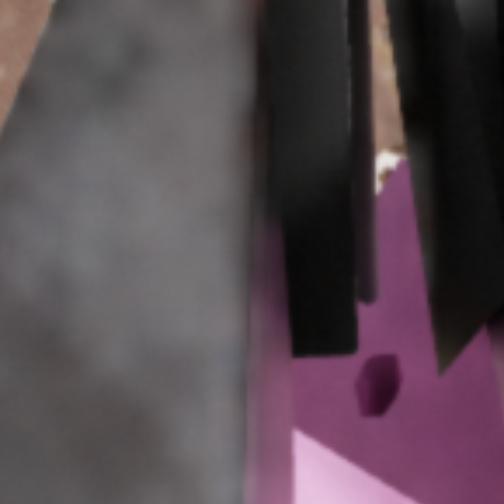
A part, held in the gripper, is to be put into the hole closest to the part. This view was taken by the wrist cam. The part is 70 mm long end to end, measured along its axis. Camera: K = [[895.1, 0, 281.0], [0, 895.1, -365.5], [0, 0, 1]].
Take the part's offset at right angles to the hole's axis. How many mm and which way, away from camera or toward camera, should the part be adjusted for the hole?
1.6 mm away from the camera.

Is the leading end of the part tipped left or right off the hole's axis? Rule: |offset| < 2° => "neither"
neither

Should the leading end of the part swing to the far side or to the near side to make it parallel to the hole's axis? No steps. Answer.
Near side
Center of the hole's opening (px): (377, 383)
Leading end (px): (372, 299)
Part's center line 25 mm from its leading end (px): (352, 39)
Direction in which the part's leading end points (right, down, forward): [0.08, 0.97, 0.23]
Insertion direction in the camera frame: [0.07, 0.98, 0.20]

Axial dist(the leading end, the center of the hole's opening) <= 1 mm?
No
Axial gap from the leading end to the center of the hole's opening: 10.5 mm
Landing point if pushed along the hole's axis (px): (378, 401)
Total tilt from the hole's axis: 2°
